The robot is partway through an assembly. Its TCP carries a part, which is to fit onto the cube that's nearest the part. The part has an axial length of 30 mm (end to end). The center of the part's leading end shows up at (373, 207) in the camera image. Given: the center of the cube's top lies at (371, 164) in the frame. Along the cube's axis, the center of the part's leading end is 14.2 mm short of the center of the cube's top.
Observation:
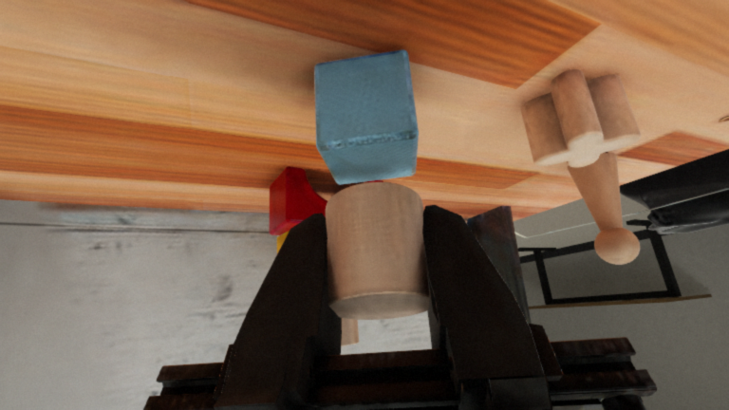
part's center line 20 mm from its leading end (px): (378, 271)
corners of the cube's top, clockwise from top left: (314, 149), (419, 135), (417, 176), (336, 186)
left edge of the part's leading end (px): (326, 211)
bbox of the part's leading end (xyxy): [325, 180, 421, 228]
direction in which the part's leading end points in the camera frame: [-0.05, -0.87, 0.49]
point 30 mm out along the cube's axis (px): (380, 259)
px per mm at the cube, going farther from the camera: 1.3
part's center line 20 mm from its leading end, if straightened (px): (379, 274)
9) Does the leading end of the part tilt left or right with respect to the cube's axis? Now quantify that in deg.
1 deg right
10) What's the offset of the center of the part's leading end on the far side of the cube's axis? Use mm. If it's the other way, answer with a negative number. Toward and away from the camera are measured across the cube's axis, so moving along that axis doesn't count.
-0.4
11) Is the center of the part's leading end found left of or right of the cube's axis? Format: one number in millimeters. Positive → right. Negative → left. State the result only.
-0.6
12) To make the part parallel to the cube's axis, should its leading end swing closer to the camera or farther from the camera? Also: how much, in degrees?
12 deg closer
